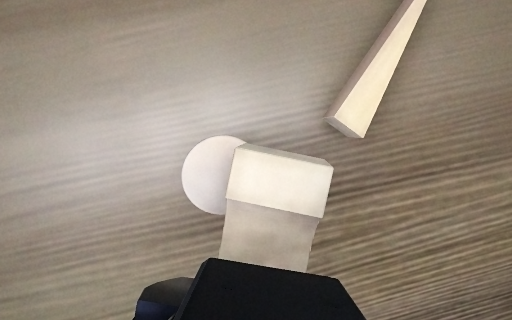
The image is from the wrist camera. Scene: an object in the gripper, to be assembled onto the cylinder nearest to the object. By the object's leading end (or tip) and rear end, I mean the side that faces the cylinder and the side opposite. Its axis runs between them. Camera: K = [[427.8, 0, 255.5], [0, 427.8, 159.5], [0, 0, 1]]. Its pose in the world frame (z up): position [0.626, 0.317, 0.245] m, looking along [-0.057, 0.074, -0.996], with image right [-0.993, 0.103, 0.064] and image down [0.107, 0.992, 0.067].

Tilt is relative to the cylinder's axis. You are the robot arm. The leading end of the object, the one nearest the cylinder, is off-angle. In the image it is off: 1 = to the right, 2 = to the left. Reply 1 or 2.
1
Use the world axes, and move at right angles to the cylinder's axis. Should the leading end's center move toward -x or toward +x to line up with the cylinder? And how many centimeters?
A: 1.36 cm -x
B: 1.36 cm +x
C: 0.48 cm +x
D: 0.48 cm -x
B
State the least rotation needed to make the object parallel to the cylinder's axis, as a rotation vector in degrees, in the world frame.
[-1, -7, 0]
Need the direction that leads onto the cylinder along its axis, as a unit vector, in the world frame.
[0.00, 0.00, -1.00]
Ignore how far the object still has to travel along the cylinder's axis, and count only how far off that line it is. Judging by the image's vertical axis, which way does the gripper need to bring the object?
Up
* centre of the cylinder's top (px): (222, 175)
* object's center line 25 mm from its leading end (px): (263, 256)
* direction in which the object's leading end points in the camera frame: [0.07, -0.07, 1.00]
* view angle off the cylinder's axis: 6 deg
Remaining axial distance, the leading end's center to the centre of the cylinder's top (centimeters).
Hard to tell when looking along the axis: probably 0.00 to 1.00 cm. A look from the side would settle it.
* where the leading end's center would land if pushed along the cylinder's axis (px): (265, 232)
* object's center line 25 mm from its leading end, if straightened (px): (274, 256)
